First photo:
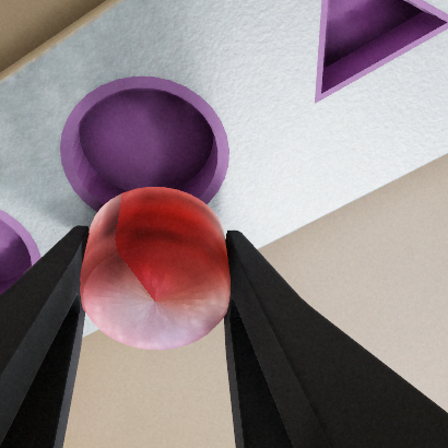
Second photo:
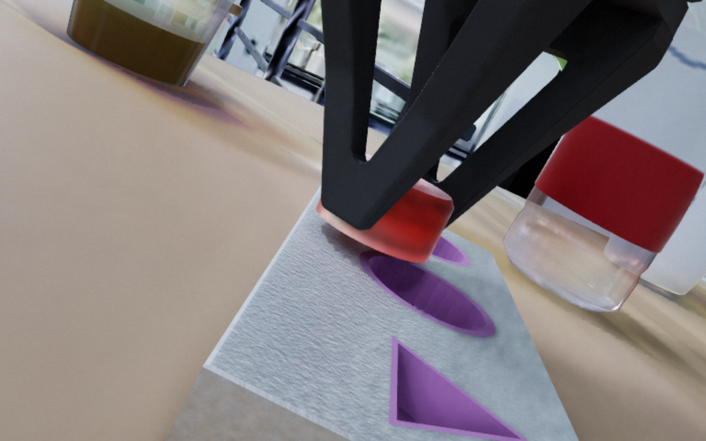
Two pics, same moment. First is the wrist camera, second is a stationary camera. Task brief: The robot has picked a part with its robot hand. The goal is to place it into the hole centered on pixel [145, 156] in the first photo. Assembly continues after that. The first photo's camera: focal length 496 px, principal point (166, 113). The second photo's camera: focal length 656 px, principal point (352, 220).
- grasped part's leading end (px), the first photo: (157, 243)
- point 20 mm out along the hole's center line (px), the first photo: (141, 207)
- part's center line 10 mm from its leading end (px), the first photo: (156, 275)
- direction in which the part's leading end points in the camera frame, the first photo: [0.00, -0.46, 0.89]
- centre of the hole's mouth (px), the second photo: (427, 291)
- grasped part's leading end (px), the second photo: (372, 232)
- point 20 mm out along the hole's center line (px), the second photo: (466, 223)
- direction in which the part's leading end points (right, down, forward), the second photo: [-0.42, 0.88, 0.21]
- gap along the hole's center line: 4.8 mm
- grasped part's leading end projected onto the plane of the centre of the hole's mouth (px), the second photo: (364, 247)
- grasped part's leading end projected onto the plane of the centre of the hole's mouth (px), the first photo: (157, 230)

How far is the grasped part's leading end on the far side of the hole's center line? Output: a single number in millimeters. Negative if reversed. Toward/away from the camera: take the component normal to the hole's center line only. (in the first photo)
+20.5

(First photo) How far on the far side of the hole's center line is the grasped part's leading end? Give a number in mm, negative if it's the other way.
+20.5

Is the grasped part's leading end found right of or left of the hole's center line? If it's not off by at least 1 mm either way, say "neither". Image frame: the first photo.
right

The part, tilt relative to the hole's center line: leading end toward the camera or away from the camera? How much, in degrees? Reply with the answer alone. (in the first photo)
toward, 3°

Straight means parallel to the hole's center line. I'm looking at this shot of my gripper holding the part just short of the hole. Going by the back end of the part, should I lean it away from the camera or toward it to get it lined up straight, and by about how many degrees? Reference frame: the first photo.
Toward the camera, 3°

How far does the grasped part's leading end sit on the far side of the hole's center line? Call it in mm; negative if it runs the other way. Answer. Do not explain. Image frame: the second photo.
+6.4

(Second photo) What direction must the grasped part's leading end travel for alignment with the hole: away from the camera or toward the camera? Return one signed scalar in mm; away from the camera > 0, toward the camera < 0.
-6.4

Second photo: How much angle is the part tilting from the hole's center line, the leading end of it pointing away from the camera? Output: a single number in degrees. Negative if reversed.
-2

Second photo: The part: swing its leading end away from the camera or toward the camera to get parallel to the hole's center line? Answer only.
away
